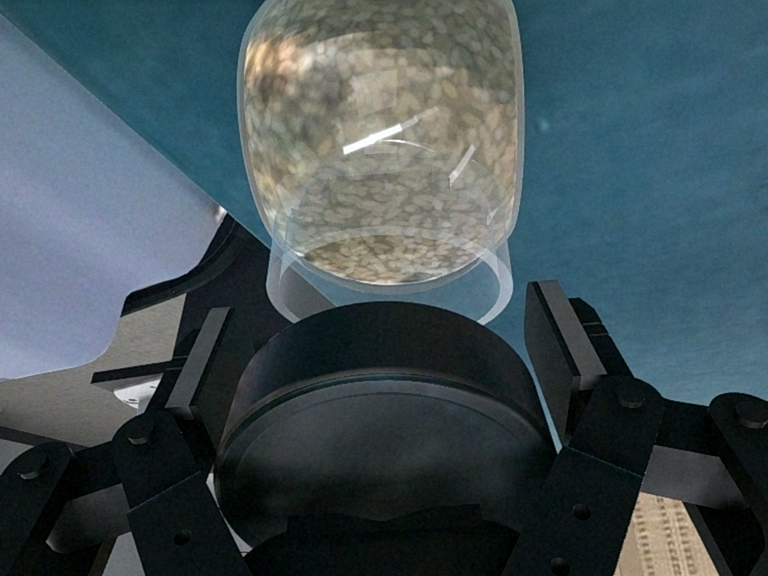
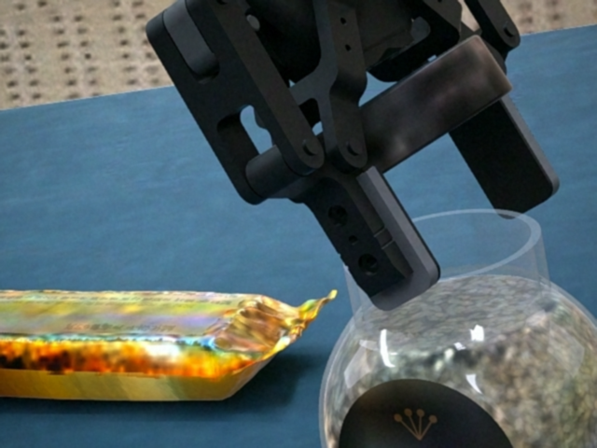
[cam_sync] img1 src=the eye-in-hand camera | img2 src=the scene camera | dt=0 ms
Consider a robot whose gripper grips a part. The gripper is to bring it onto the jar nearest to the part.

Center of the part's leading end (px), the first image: [386, 422]
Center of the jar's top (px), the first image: [389, 297]
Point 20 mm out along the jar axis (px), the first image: [389, 374]
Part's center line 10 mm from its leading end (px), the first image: [386, 459]
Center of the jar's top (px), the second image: [441, 245]
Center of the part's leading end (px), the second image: [420, 149]
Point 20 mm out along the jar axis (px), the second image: [430, 183]
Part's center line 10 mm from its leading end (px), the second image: [402, 120]
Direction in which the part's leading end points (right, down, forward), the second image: [0.54, 0.84, 0.01]
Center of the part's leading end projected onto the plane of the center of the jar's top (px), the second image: [438, 246]
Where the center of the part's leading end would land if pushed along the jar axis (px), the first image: [387, 296]

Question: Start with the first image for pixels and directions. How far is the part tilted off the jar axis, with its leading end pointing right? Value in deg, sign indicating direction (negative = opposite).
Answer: -1

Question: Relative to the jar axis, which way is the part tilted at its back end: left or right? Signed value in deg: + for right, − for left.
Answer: 1

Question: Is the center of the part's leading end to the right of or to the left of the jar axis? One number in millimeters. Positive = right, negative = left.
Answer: -1

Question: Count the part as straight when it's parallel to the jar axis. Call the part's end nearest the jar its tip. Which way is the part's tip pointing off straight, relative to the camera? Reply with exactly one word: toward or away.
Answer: away

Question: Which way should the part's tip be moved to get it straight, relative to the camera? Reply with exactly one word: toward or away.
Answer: toward
